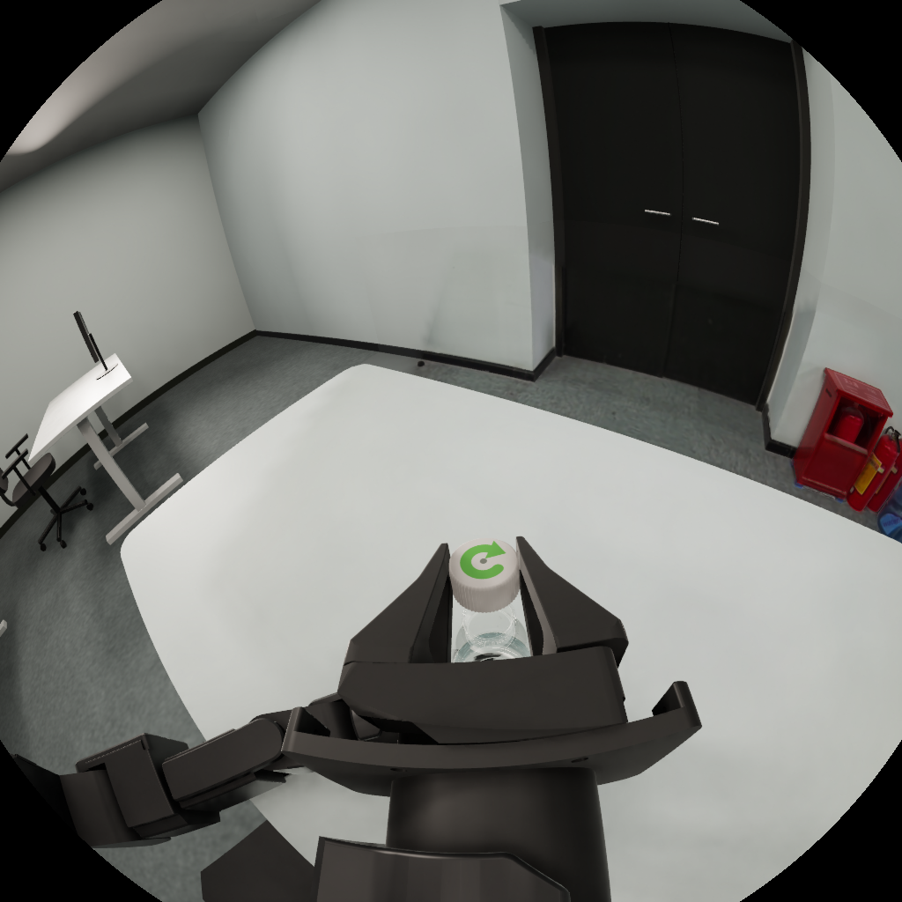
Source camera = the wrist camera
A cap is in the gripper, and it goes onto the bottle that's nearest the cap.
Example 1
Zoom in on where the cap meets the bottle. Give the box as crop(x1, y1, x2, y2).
crop(420, 530, 550, 660)
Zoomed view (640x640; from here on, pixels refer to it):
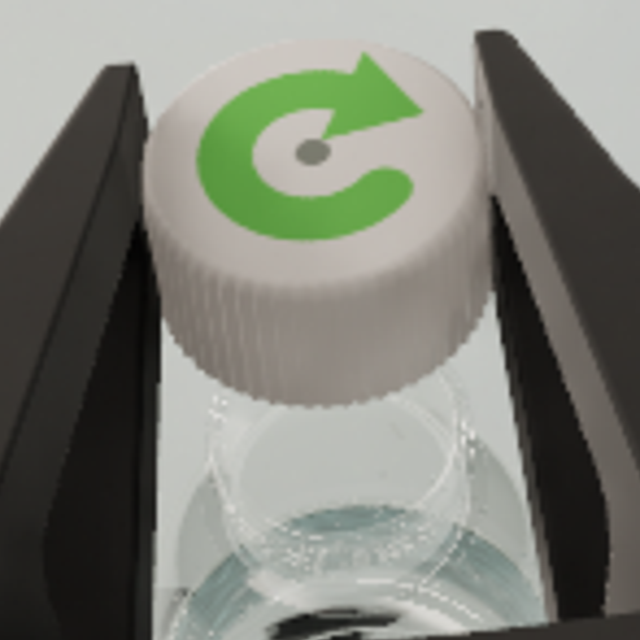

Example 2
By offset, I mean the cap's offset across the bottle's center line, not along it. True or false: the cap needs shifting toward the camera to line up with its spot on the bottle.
True

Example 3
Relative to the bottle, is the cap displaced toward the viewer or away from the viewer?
Away from the viewer

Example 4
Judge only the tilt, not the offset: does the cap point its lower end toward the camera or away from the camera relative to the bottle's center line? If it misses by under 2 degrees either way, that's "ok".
toward

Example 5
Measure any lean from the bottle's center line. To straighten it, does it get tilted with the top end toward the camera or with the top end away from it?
Top toward

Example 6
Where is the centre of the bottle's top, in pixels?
(338, 426)

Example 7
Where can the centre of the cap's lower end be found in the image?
(325, 271)

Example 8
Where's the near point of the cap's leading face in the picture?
(338, 408)

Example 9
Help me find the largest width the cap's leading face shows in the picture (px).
338

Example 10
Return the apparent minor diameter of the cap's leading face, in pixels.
258

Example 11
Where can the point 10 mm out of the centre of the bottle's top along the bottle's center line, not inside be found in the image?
(334, 388)

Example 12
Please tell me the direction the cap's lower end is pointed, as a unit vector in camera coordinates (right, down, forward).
[0.12, 0.86, 0.50]

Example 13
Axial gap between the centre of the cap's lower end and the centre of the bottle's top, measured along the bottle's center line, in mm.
30.5 mm

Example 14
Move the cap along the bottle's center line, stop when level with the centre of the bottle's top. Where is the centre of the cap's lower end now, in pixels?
(338, 404)
